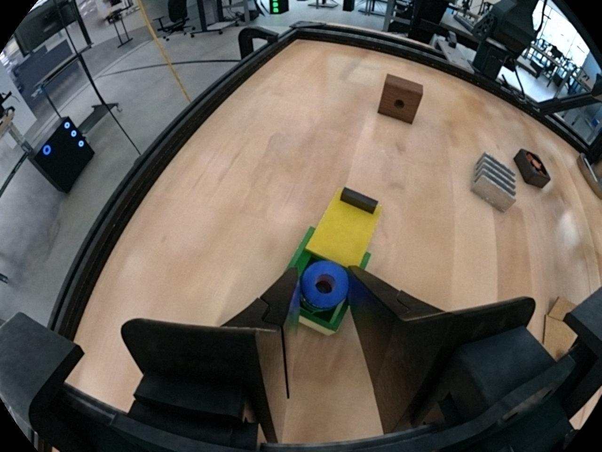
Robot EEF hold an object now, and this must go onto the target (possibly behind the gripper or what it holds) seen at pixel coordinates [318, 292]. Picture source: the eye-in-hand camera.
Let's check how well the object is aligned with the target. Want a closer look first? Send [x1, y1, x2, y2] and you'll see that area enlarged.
[270, 250, 370, 350]
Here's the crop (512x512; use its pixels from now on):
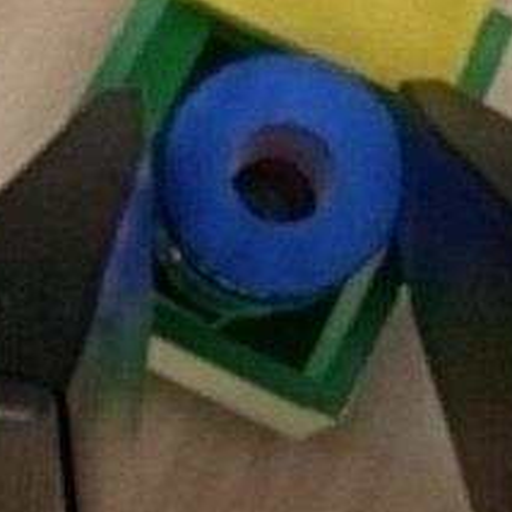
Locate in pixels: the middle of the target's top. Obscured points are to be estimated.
(245, 220)
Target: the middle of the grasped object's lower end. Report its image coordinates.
(271, 202)
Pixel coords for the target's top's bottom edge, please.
(247, 309)
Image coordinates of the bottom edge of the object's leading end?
(273, 310)
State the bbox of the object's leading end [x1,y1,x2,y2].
[161, 96, 378, 310]
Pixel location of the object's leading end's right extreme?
(379, 199)
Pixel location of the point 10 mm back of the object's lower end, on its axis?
(279, 181)
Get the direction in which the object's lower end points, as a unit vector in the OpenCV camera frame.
[0.02, 0.42, 0.91]
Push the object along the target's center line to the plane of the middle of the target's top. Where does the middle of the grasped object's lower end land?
(257, 241)
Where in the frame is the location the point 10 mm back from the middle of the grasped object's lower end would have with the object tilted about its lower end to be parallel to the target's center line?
(280, 174)
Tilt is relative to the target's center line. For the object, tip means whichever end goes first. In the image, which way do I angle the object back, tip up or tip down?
Tip down
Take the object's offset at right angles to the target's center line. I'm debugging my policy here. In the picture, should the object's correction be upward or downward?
Upward
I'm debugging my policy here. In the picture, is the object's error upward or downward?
Downward
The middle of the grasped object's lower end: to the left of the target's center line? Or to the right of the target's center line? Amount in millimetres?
1.2 mm right
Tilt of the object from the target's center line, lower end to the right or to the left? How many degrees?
1 degree right
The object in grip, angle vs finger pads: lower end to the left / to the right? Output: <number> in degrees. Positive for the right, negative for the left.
1
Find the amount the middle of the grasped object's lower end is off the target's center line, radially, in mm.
2.6
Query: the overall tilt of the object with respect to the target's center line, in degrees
4
